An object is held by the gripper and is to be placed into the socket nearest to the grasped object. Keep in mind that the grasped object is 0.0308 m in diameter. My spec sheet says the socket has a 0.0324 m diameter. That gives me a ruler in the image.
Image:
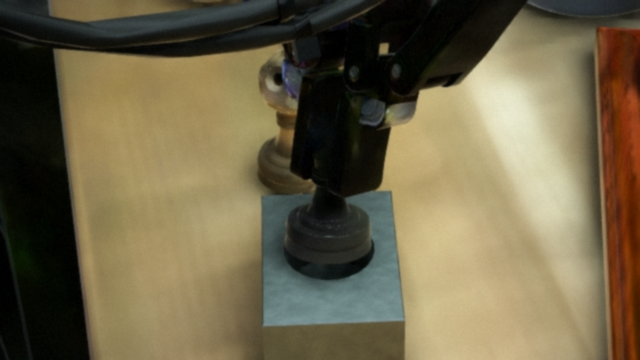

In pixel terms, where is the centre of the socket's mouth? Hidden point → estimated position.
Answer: (329, 248)
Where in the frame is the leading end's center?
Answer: (328, 243)
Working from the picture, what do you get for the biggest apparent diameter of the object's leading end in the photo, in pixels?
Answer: 87
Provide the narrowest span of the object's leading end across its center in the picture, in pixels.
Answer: 41
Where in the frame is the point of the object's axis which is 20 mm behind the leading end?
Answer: (329, 192)
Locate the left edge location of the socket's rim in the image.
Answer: (283, 249)
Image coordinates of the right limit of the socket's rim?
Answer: (374, 247)
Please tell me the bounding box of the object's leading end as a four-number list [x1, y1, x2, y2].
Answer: [284, 223, 371, 264]
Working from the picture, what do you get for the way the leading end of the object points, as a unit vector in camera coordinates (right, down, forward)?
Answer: [-0.02, 0.90, 0.43]
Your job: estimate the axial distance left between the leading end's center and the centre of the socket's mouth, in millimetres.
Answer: 4.0
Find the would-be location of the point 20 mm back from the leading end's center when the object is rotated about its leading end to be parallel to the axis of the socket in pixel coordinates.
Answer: (326, 200)
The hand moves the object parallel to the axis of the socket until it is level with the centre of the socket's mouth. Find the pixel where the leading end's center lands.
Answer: (328, 251)
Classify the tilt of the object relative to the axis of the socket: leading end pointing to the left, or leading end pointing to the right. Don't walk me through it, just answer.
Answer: Left
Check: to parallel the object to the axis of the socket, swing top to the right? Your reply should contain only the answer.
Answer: No
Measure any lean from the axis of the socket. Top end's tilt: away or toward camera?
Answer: away
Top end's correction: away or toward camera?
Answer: toward
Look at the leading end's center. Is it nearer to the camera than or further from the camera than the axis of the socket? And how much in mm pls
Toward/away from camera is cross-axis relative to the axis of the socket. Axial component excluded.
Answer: 1.6 mm nearer
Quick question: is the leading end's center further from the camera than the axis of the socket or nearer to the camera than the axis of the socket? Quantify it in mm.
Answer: 1.6 mm nearer
